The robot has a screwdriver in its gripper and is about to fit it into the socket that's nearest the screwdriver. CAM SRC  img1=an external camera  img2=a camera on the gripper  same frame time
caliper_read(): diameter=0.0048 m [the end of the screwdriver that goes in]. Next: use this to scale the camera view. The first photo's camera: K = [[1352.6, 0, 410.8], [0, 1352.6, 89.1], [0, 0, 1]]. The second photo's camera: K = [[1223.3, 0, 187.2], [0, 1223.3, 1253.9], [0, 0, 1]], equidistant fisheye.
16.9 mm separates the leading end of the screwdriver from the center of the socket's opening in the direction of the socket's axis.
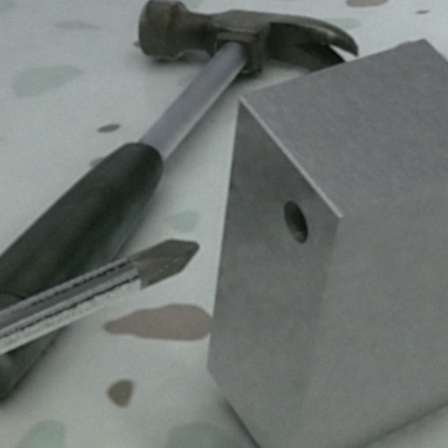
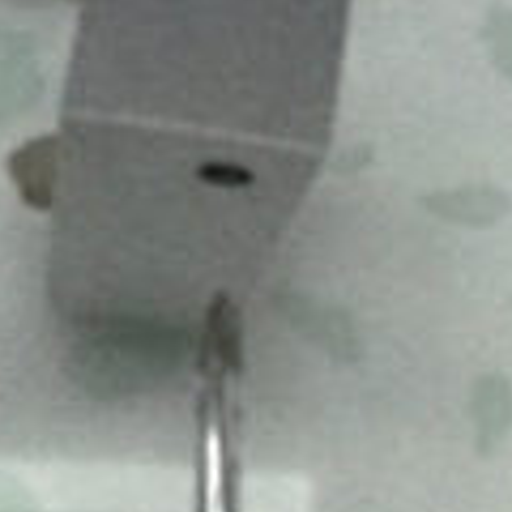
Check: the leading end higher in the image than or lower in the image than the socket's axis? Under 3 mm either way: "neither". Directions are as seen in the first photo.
neither

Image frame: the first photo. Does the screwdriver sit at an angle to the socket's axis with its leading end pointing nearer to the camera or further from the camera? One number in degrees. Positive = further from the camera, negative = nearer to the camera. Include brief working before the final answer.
Leading end at (197, 245)
20 mm back along its center line: (65, 303)
If it were straight, that would be at (57, 297)
The difference has a component of 4.2 px nearer to the camera
At about 2.28 px/mm, that's 4.2 / 2.28 = 1.8 mm
Its back end leans asin(1.8 / 20) = 5° that way, so its leading end points further from the camera
Answer: 5

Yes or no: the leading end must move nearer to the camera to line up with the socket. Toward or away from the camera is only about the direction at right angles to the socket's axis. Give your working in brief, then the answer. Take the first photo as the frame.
The first photo: leading end at (197, 245), socket at (295, 222)
The second photo: leading end at (222, 290), socket at (225, 174)
Let g be the gap along the axis, d the offset away from the first photo's camera, and s the offset downward in the first photo
s ≈ -1.7 mm
In the first photo it looks 13.4 mm out along the axis: 0.9 g + 0.44 d = 13.4
In the second photo it looks 1.4 mm across the axis (right is positive): -0.68 d + 0.73 s = 1.4
Solving: g = 16.8 mm, d = -3.9 mm
Answer: No

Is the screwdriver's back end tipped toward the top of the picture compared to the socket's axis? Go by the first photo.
No
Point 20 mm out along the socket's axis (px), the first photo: (171, 269)
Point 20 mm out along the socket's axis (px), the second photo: (202, 327)
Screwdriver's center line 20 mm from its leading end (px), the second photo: (218, 461)
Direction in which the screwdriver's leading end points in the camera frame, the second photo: [0.02, -0.93, -0.37]
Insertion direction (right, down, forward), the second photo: [0.12, -0.91, -0.39]
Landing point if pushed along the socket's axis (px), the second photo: (241, 160)
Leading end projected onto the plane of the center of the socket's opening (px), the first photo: (303, 206)
